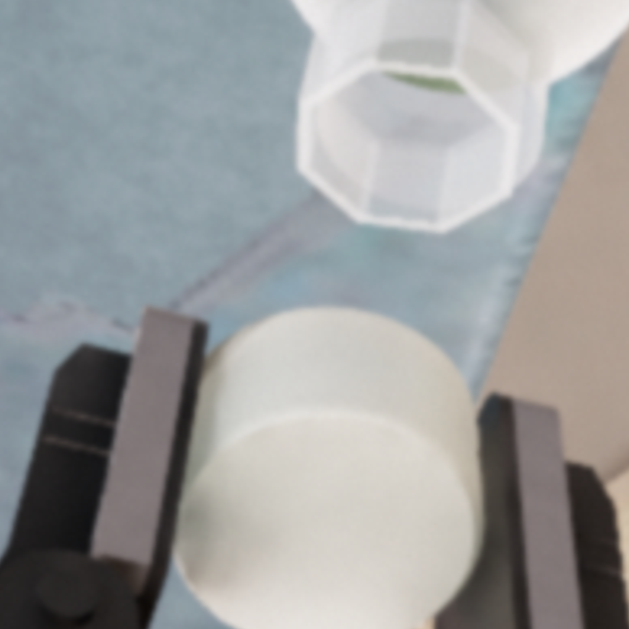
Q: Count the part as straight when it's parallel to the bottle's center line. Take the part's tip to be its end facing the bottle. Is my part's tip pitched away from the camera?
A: Yes.

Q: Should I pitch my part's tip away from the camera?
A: No.

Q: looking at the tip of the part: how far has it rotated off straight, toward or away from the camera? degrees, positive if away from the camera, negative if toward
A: +17°

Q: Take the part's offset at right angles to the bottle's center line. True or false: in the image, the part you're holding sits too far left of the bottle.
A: True

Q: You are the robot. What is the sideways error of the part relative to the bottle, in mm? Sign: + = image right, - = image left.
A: -3 mm

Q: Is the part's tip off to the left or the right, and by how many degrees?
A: The left, 6°

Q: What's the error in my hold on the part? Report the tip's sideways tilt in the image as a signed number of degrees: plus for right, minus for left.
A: -6°

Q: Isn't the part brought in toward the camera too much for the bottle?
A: No
